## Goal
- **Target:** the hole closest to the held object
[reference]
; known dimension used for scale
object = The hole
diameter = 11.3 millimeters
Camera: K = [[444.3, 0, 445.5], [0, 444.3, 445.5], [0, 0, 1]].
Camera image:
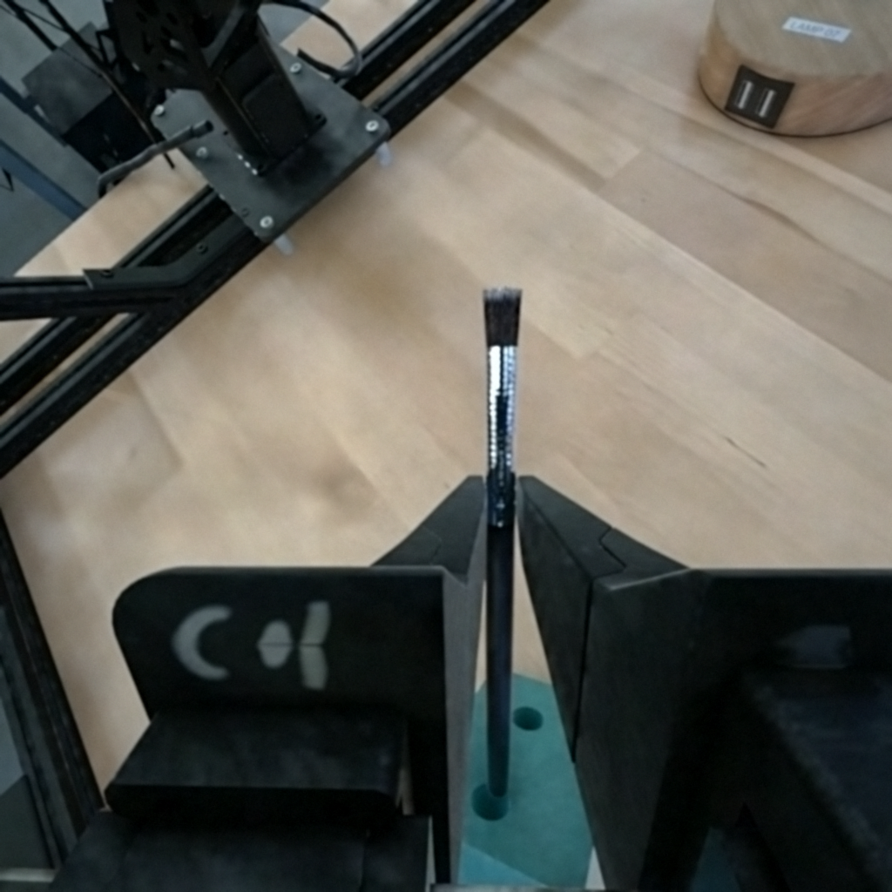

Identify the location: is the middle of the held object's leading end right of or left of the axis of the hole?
right
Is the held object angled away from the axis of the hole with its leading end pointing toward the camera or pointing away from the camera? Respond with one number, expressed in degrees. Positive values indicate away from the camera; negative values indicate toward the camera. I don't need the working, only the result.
+4
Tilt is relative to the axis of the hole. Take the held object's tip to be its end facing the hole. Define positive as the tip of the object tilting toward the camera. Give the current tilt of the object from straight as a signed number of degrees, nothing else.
-4
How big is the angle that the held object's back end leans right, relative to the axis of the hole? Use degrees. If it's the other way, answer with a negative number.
0
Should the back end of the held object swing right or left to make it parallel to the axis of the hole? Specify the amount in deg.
0°
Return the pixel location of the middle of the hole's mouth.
[490, 801]
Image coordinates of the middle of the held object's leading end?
[497, 790]
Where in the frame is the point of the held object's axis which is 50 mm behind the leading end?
[499, 637]
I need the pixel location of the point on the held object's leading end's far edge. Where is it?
[497, 779]
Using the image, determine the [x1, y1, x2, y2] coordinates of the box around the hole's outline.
[470, 783, 510, 820]
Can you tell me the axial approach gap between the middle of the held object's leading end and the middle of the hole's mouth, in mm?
2 mm
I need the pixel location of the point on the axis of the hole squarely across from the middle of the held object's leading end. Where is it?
[490, 795]
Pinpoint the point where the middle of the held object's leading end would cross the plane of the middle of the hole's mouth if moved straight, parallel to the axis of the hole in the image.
[497, 796]
